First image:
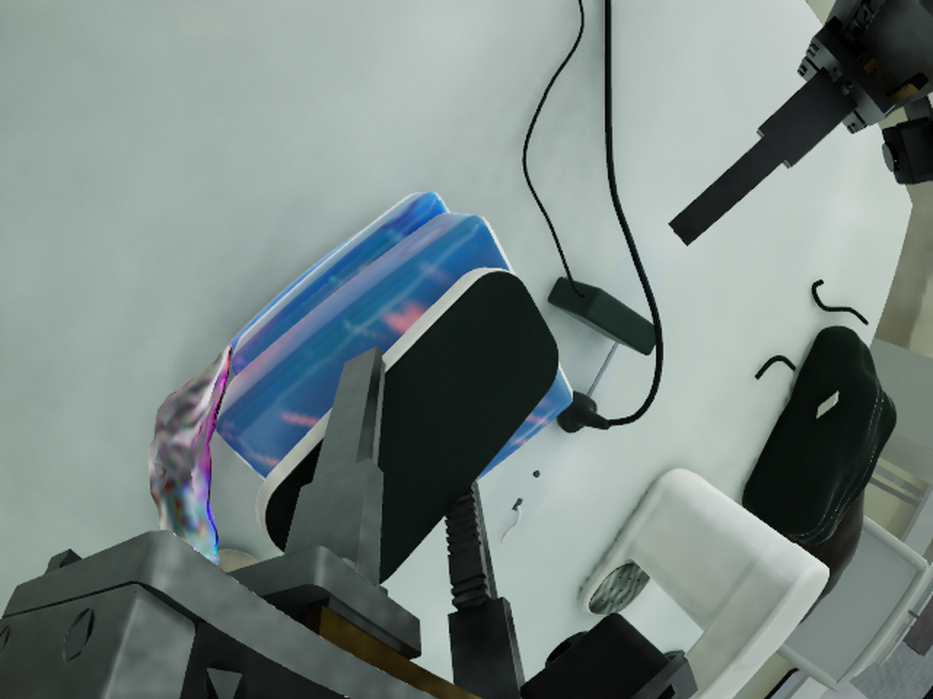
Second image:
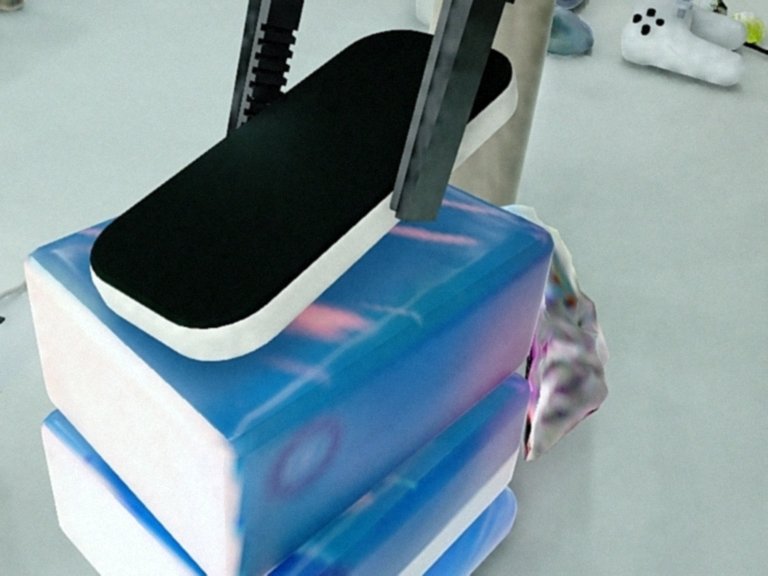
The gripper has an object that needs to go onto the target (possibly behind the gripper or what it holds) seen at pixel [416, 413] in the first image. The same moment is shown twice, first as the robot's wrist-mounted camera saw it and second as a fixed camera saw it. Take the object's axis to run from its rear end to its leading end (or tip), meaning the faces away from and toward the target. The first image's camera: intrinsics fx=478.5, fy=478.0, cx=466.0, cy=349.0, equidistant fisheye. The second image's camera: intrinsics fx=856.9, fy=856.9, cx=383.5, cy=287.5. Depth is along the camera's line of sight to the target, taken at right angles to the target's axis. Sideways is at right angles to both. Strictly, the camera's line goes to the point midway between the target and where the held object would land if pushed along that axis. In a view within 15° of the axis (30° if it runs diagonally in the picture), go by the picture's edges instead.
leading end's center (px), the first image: (414, 424)
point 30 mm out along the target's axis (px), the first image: (436, 447)
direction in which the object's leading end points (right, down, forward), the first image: [-0.59, -0.16, 0.79]
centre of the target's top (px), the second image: (298, 242)
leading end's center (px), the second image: (324, 189)
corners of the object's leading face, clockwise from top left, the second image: (82, 295), (389, 56), (539, 95), (228, 386)
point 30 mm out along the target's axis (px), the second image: (302, 149)
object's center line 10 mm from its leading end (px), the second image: (315, 160)
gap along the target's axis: 20.2 mm
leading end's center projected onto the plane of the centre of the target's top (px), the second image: (320, 251)
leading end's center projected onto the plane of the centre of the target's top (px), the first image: (402, 403)
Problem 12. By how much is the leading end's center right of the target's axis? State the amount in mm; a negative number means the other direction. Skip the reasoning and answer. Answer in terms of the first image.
-2.9
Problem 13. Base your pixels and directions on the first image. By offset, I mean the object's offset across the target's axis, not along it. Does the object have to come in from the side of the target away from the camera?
No
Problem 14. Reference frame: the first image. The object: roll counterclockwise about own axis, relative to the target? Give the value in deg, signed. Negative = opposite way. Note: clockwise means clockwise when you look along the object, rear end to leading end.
0
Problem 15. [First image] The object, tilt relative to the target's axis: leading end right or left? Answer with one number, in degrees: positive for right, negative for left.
-18
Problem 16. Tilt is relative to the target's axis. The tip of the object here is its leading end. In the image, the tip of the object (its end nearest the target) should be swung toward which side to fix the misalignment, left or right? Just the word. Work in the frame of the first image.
right
